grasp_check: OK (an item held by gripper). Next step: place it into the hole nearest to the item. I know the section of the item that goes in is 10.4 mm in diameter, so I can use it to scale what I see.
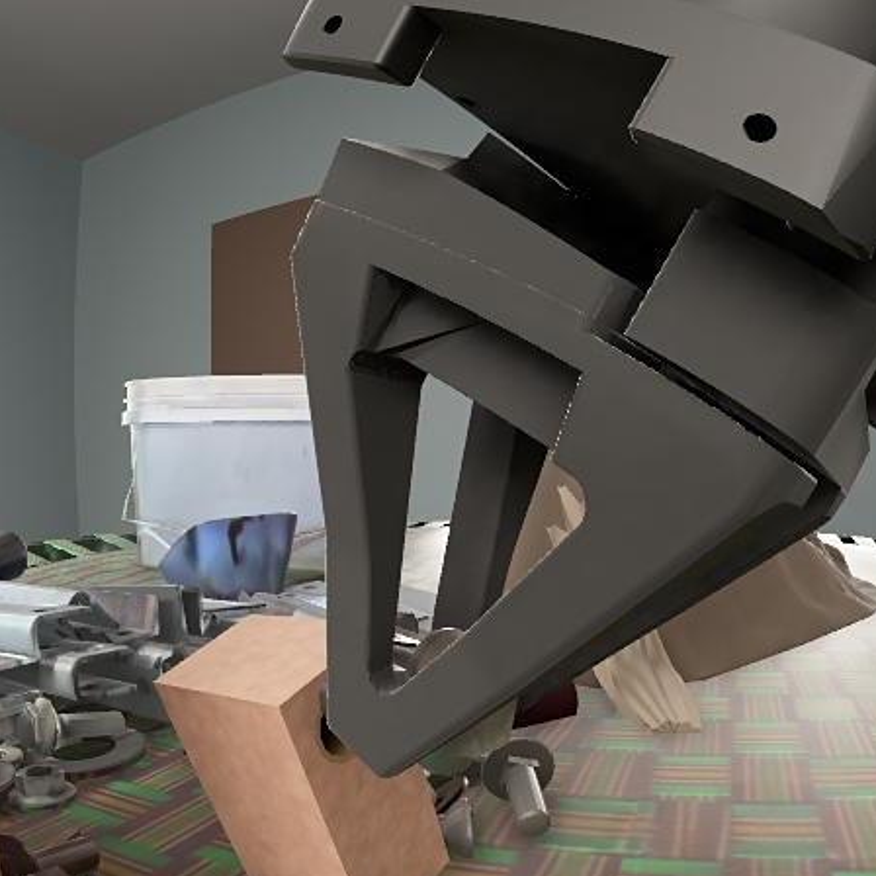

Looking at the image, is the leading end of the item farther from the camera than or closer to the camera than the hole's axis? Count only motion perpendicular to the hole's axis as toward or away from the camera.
closer
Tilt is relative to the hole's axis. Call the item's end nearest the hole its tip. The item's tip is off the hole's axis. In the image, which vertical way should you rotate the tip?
Up
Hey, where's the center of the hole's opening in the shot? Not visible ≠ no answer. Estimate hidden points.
(343, 724)
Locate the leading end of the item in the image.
(334, 696)
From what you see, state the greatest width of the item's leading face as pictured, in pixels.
54 px
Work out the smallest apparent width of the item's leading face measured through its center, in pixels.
37 px
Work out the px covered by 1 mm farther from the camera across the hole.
3.4
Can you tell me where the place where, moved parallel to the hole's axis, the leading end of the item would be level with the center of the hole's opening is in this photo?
(328, 695)
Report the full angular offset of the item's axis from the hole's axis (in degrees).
5°
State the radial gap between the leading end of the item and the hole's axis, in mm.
8 mm
